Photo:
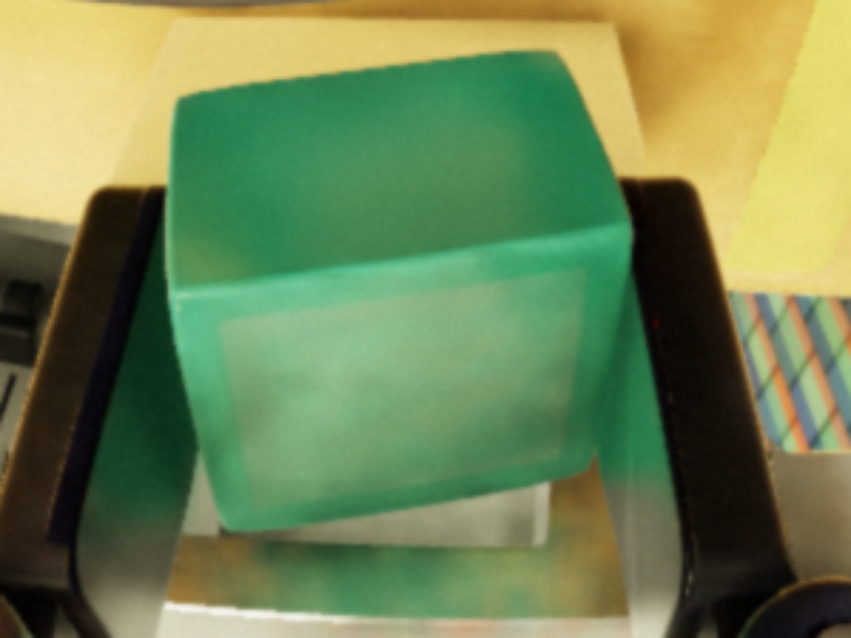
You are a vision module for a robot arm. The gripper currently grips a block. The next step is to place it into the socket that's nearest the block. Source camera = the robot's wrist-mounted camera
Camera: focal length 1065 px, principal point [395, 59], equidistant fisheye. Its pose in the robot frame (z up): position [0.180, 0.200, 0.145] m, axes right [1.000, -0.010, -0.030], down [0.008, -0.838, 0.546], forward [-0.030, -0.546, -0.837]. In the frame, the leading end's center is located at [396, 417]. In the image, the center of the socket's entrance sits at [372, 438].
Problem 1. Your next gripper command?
Turn the block 14 deg clockwise, as seen from its back end. Shift the block 0.24 cm left. Then slide it straight in.
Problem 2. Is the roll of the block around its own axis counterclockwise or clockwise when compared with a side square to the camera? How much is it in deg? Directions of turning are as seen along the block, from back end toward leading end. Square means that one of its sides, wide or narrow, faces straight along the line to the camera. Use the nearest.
11 deg counterclockwise
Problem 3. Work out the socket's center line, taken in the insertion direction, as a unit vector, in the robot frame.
[0.00, -1.00, 0.00]
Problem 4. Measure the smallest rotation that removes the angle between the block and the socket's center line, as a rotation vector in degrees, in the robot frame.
[0, 0, 0]
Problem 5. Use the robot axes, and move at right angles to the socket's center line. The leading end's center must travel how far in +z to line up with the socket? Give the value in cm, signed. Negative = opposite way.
+0.02
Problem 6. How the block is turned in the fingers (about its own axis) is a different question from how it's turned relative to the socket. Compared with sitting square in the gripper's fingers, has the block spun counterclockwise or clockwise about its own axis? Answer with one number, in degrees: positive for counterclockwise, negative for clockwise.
+12
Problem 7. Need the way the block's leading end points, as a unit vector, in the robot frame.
[-0.01, -1.00, -0.01]
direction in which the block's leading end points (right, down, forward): [0.00, 0.83, 0.55]
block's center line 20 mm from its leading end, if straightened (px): [393, 272]
